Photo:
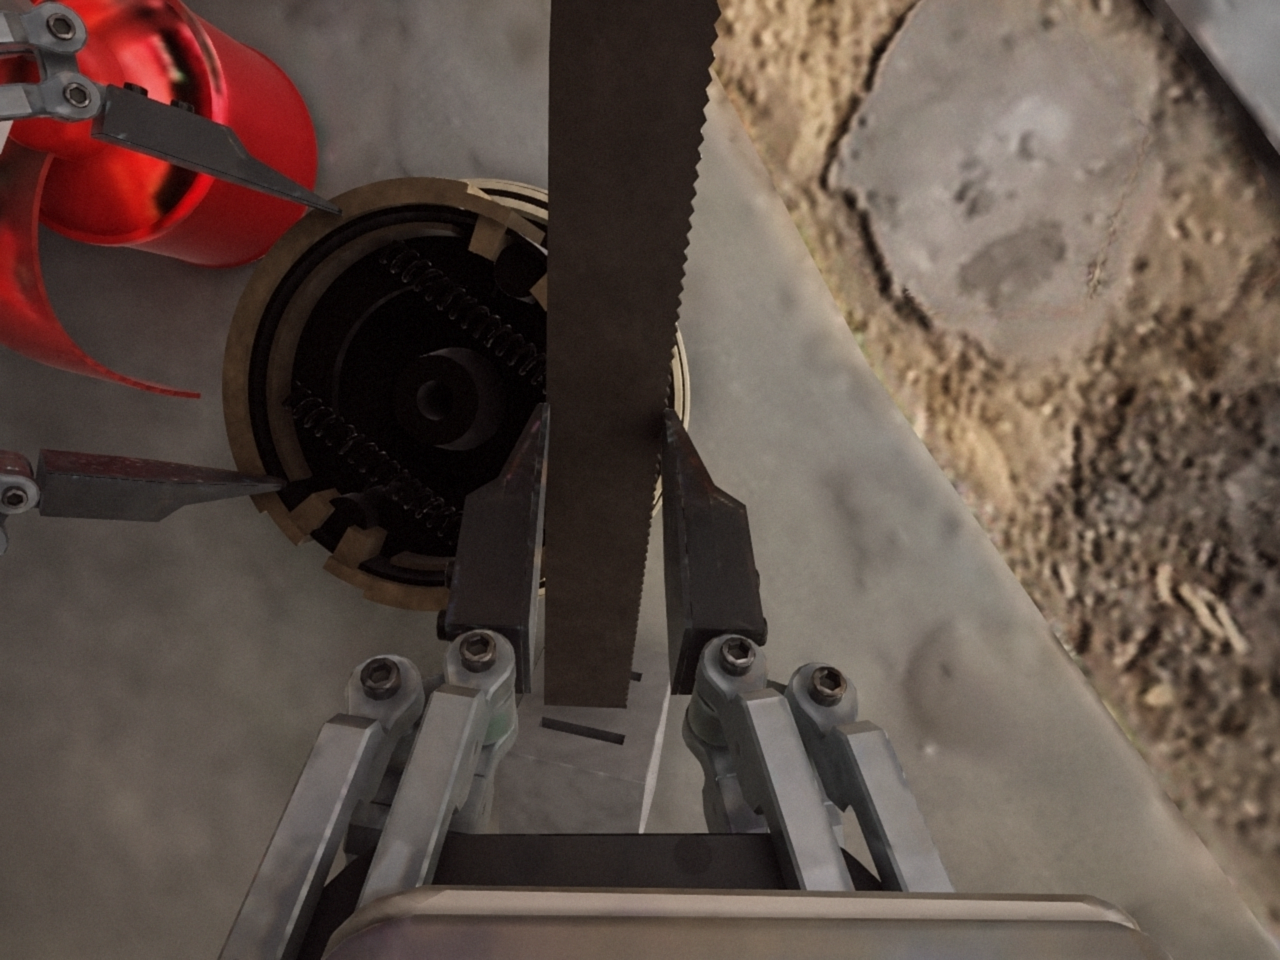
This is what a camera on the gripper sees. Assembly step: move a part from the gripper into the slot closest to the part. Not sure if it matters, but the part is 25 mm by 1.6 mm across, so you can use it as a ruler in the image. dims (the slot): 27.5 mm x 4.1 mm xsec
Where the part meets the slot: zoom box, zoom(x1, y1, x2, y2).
zoom(370, 380, 790, 800)
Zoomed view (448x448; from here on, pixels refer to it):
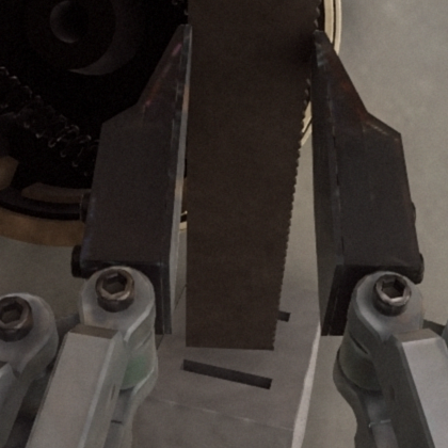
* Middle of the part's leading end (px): (229, 346)
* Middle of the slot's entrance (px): (226, 374)
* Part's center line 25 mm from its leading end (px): (233, 295)
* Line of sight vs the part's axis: 31°
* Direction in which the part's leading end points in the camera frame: [-0.09, 0.73, 0.68]
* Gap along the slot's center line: 15.6 mm
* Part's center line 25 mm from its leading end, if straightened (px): (234, 281)
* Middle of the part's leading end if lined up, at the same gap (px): (228, 337)
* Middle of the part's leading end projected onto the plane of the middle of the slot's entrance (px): (227, 383)

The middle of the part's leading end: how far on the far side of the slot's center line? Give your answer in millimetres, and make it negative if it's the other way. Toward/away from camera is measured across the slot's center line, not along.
-3.2

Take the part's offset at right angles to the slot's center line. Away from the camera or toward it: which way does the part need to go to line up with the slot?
away

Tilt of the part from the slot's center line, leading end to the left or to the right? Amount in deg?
0°

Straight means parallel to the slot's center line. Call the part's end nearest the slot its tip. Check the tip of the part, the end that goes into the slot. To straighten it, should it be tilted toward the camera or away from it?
Toward the camera

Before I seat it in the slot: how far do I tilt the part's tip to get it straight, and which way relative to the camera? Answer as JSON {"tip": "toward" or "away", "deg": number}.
{"tip": "toward", "deg": 10}

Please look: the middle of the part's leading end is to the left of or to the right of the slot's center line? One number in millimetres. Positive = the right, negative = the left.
+0.5

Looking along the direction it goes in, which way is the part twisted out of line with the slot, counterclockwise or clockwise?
It's twisted 13° counterclockwise out of line.
